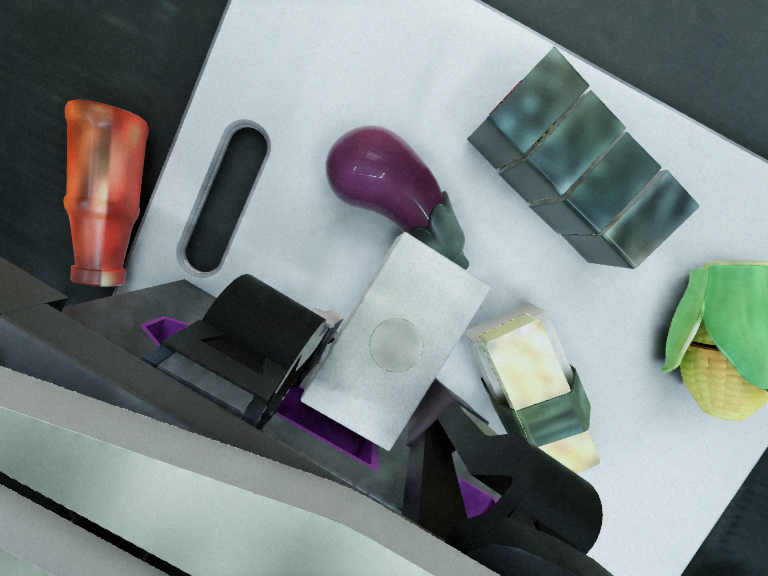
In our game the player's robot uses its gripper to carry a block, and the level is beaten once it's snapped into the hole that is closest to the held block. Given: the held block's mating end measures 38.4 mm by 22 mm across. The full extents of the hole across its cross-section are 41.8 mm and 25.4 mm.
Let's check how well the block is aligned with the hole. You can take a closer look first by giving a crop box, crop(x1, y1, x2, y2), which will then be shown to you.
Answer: crop(220, 230, 530, 540)
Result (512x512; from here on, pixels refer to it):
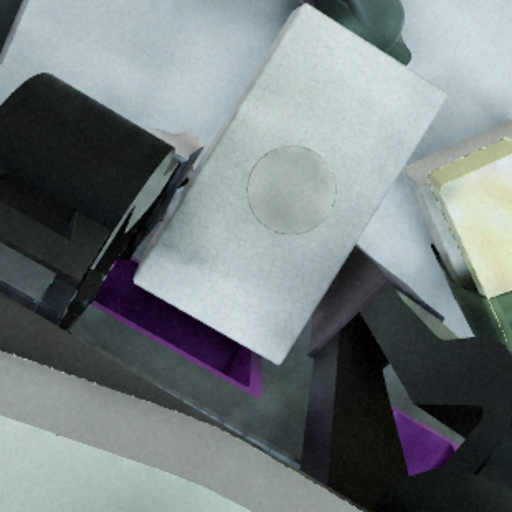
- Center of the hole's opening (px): (176, 313)
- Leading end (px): (207, 306)
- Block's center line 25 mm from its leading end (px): (263, 216)
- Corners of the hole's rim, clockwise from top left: (113, 248), (251, 328), (249, 388), (84, 295)
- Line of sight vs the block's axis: 70°
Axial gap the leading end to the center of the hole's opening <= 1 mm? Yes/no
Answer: No
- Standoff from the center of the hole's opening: 5.8 mm
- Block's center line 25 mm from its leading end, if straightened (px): (263, 220)
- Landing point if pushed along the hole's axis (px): (195, 325)
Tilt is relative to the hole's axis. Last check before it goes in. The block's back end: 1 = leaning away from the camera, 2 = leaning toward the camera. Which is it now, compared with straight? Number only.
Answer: 1
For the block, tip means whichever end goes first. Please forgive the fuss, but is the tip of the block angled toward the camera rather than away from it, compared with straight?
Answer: Yes
